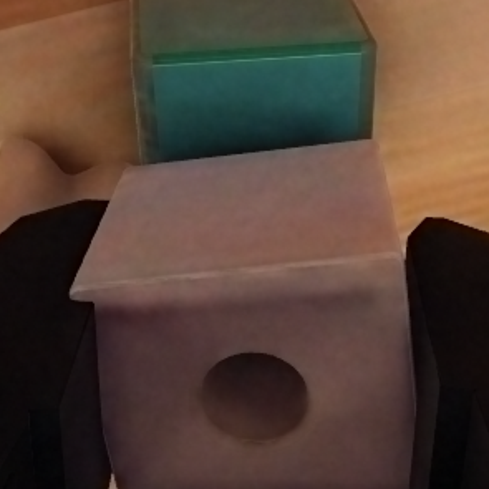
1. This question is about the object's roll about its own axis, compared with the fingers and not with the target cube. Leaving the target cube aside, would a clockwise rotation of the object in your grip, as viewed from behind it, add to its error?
No

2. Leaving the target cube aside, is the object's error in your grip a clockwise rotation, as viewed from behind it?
No

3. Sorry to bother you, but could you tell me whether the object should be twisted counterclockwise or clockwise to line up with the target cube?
Clockwise

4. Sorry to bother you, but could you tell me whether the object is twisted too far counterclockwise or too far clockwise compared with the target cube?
Counterclockwise

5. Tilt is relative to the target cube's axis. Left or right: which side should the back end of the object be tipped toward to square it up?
Right

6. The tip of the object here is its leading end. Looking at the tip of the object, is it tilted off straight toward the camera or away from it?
Away

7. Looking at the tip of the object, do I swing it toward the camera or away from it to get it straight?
Toward

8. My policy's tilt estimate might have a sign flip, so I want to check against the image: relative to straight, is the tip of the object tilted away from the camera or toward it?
The tip is tilted away from the camera.

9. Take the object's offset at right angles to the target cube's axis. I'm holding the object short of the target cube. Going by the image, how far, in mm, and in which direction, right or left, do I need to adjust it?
1.8 mm, right

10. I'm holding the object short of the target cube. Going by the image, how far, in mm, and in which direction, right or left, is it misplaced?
1.8 mm, left

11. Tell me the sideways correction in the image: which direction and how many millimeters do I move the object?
Right, 1.8 mm

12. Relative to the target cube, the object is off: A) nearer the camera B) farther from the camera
B

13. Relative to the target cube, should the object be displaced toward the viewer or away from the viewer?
Toward the viewer

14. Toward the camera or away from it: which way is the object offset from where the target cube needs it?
Away
